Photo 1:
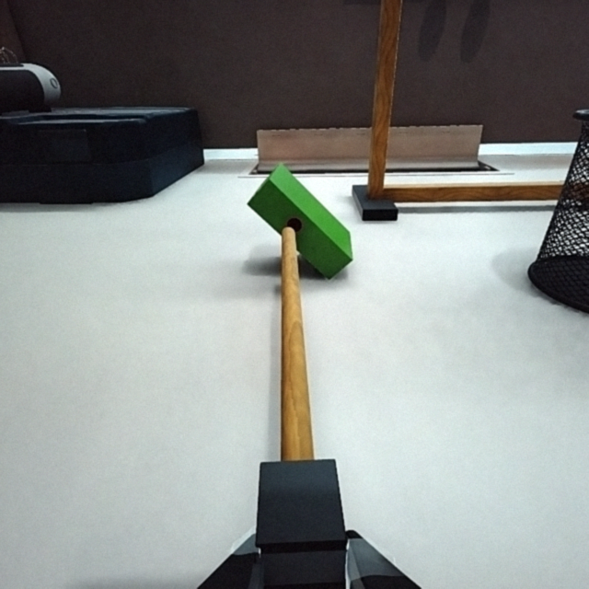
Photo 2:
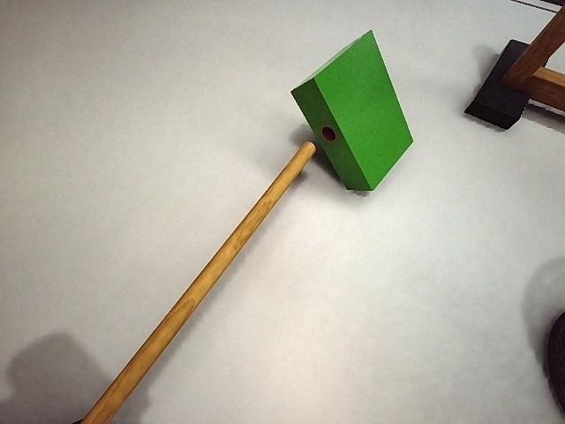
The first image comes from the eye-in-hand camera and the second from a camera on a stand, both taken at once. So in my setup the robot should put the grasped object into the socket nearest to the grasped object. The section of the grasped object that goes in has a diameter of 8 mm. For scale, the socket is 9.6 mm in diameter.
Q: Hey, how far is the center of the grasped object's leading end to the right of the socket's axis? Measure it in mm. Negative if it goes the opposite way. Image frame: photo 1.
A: -2

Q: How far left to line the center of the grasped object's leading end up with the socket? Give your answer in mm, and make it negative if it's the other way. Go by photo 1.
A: -2

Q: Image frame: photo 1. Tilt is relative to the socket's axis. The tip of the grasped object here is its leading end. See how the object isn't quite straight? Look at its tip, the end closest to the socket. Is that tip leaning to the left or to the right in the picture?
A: Left

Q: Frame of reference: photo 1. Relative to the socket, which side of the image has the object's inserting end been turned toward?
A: Left
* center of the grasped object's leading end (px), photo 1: [288, 232]
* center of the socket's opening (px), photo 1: [294, 225]
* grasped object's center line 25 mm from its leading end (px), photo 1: [288, 249]
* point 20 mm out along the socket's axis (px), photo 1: [291, 236]
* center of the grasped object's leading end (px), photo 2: [310, 146]
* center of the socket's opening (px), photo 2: [328, 134]
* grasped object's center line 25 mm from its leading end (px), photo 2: [286, 177]
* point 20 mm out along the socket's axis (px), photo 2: [307, 155]
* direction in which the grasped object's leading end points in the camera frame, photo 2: [0.56, -0.76, 0.34]
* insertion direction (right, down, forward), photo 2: [0.66, -0.69, 0.30]
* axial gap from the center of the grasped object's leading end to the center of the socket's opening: 14 mm
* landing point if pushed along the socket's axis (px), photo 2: [325, 131]
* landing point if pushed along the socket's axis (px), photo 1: [290, 224]
